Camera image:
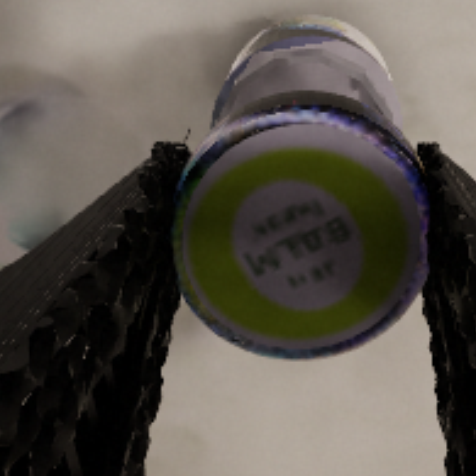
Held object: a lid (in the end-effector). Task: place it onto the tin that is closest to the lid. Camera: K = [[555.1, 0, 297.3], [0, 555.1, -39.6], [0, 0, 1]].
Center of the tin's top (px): [304, 142]
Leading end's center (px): [301, 214]
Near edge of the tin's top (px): [308, 54]
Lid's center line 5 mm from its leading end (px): [300, 233]
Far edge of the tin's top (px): [301, 226]
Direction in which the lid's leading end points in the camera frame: [0.03, -0.12, 0.99]
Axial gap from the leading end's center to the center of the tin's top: 19.7 mm
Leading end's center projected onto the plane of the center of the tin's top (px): [303, 154]

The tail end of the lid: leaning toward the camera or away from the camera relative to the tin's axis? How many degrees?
Toward, 1°

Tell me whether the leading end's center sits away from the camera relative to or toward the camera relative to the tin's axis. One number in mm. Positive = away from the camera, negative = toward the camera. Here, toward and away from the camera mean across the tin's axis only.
2.5

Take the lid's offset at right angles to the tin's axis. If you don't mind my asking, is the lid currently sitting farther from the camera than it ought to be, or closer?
farther
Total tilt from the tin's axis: 1°
